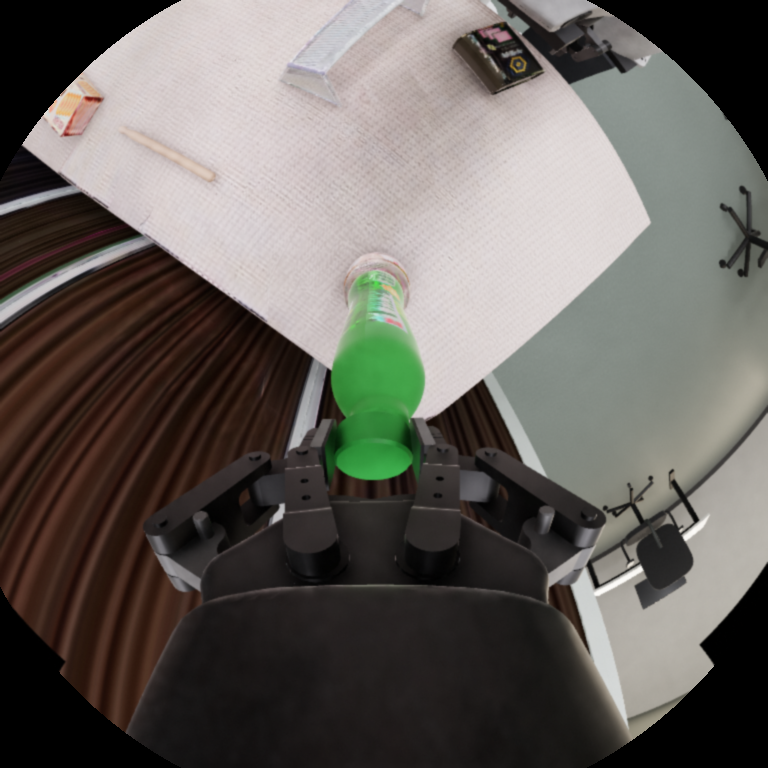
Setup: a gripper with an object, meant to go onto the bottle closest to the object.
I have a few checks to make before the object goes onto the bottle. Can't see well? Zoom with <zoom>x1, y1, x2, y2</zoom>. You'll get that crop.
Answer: <zoom>300, 370, 420, 490</zoom>
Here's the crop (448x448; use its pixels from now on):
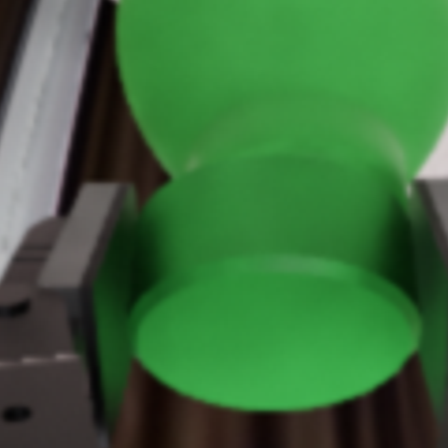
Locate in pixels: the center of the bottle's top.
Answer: (298, 235)
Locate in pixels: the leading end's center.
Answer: (273, 243)
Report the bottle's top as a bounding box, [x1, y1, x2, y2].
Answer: [186, 150, 408, 309]
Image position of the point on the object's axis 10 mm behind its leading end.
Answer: (273, 302)
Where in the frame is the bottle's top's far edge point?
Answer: (298, 309)
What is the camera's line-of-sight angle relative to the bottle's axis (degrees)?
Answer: 44.4 degrees
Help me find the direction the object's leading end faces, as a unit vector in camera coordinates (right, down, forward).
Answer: [-0.03, -0.70, 0.71]
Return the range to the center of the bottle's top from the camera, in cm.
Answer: 16.7 cm
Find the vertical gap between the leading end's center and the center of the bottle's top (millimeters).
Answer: 4.5 mm
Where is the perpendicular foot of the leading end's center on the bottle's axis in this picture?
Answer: (298, 256)
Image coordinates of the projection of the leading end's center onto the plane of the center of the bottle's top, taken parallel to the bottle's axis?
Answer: (273, 222)
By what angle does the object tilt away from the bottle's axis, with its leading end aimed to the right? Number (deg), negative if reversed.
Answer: 0.0
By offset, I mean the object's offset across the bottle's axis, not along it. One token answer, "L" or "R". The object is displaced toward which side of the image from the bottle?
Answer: L
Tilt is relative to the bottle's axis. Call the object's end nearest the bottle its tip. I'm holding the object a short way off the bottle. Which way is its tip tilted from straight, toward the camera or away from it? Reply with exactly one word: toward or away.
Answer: toward
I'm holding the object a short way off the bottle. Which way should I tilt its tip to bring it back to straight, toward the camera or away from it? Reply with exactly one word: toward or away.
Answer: away
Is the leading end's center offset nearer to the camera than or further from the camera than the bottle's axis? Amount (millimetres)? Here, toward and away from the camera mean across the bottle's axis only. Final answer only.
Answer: nearer, 2.8 mm
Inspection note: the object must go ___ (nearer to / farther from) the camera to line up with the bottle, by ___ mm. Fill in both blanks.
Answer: Farther from, 2.8 mm
